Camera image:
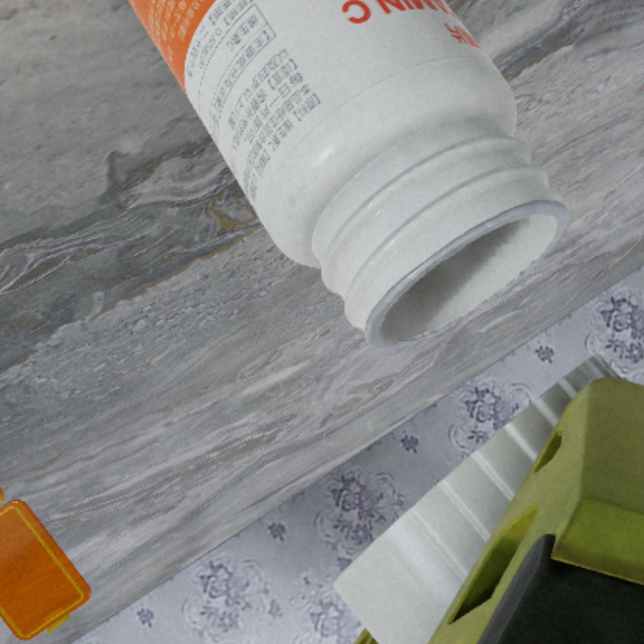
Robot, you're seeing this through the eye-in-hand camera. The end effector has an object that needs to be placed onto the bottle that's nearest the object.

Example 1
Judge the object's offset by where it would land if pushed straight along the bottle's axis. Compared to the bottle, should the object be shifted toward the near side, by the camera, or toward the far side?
Toward the far side, 18.4 mm.

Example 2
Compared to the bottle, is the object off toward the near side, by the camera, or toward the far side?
Toward the near side, 18.4 mm.

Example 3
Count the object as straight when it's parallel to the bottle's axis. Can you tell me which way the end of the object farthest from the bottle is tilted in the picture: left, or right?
Right

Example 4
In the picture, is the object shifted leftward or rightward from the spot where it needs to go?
It's shifted leftward.

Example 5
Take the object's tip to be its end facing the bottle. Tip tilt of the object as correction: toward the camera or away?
As correction, the tip should be tilted 4.1° away from the camera.
